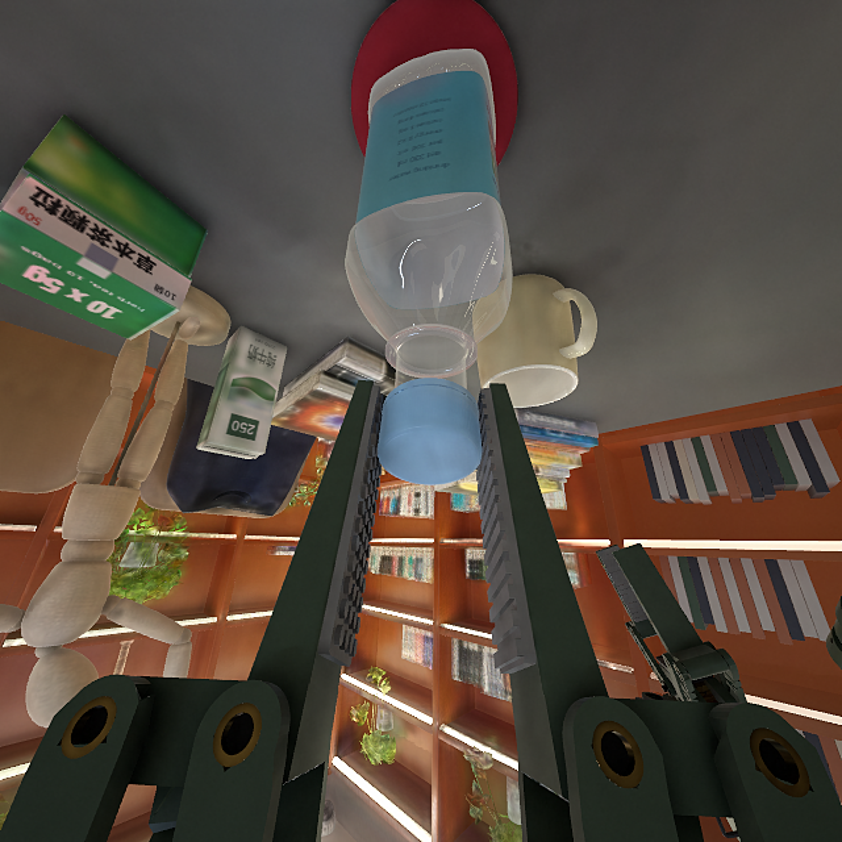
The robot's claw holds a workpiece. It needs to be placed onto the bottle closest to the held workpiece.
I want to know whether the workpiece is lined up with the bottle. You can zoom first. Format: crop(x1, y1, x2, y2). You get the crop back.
crop(290, 310, 530, 550)
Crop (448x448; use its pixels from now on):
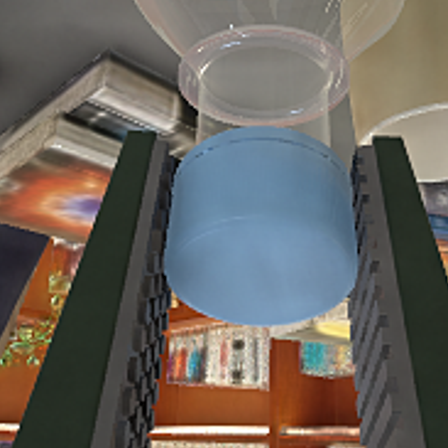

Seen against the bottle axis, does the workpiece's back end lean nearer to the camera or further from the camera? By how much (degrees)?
nearer, 19 degrees

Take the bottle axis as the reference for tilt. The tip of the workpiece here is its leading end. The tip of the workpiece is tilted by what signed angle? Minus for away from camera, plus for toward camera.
-19°

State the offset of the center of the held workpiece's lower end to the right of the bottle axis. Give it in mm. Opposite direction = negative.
0.0

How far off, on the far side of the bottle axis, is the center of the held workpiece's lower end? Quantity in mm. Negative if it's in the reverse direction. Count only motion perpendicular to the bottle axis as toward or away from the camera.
-2.1

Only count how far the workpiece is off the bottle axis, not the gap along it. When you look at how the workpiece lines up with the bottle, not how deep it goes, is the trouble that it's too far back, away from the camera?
No
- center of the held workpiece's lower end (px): (262, 191)
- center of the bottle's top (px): (263, 86)
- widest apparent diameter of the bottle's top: 172 px
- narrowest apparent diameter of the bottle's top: 98 px
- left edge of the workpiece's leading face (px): (174, 190)
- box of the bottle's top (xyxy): [177, 31, 350, 129]
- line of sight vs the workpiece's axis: 48 degrees
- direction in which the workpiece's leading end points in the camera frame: [0.03, -0.76, 0.65]
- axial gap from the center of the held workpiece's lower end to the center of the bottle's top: 23.2 mm
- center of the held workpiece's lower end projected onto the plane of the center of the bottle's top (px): (263, 80)
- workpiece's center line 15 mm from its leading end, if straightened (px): (260, 274)
